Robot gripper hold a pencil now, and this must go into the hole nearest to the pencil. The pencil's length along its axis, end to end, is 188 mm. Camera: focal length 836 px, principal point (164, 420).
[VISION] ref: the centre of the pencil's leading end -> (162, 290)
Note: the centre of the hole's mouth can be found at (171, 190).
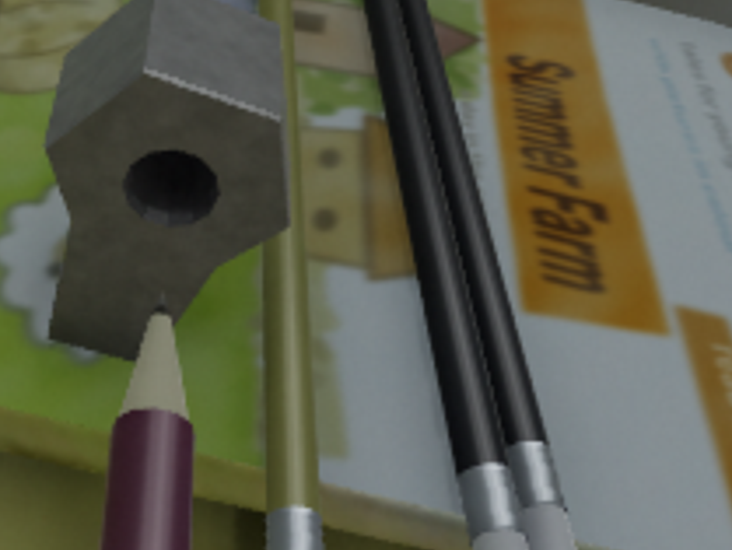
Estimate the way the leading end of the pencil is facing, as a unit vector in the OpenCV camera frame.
[0.05, -0.83, 0.56]
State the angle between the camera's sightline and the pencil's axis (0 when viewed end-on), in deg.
47°
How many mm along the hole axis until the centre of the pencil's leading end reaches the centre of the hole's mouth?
20 mm
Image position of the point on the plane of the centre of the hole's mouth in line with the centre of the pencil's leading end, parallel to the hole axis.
(175, 164)
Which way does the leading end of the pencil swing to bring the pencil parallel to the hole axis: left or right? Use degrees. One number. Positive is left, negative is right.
-1
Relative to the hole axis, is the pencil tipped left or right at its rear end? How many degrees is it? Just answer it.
Right, 1°
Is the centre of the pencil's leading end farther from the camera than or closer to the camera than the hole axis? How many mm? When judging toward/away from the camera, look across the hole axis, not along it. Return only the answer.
Closer, 4 mm
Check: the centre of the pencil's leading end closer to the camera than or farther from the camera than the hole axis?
Closer
